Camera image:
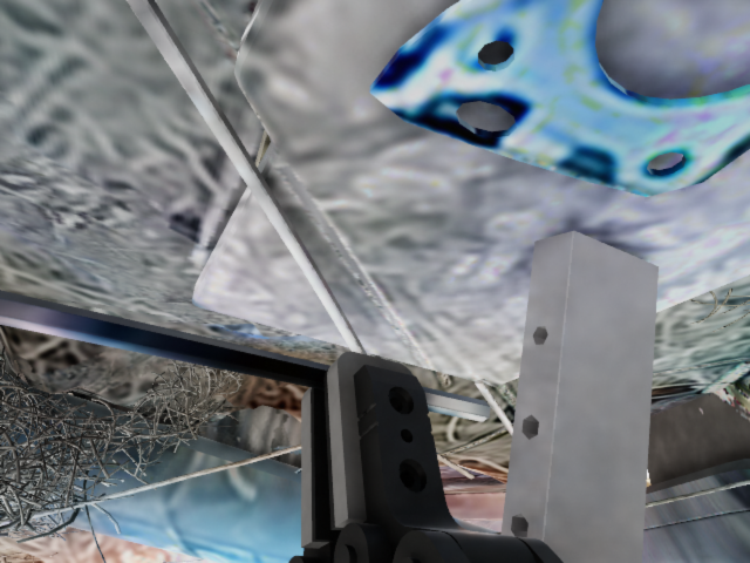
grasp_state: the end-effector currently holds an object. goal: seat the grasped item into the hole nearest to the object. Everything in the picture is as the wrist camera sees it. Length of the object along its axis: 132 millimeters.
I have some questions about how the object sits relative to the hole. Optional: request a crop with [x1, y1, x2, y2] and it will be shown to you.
[390, 340, 540, 490]
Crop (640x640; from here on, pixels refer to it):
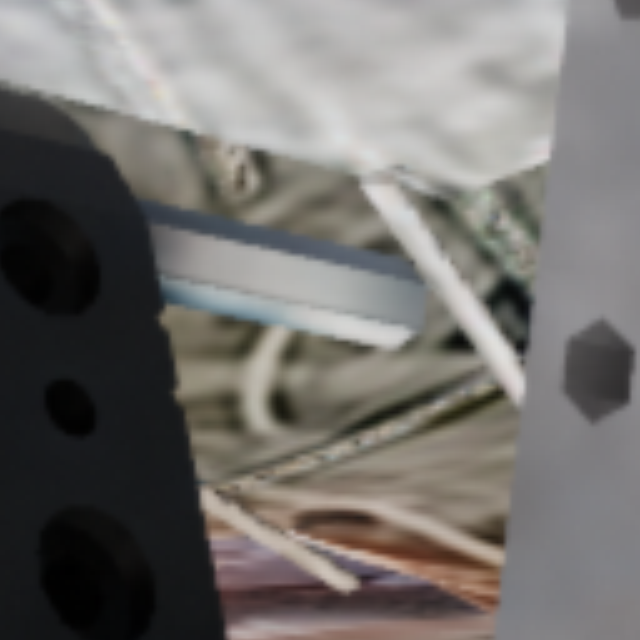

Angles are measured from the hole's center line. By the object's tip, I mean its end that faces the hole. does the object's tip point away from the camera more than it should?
yes

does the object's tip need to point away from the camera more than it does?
no

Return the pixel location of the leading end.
(398, 303)

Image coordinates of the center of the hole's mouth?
(597, 370)

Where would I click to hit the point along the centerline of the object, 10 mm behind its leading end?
(283, 278)

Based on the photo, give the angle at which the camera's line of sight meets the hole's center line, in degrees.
46.2

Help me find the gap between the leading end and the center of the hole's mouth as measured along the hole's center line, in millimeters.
18.0

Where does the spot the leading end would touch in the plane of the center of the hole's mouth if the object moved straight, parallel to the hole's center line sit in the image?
(599, 344)

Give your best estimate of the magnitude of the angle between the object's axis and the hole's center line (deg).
3.2
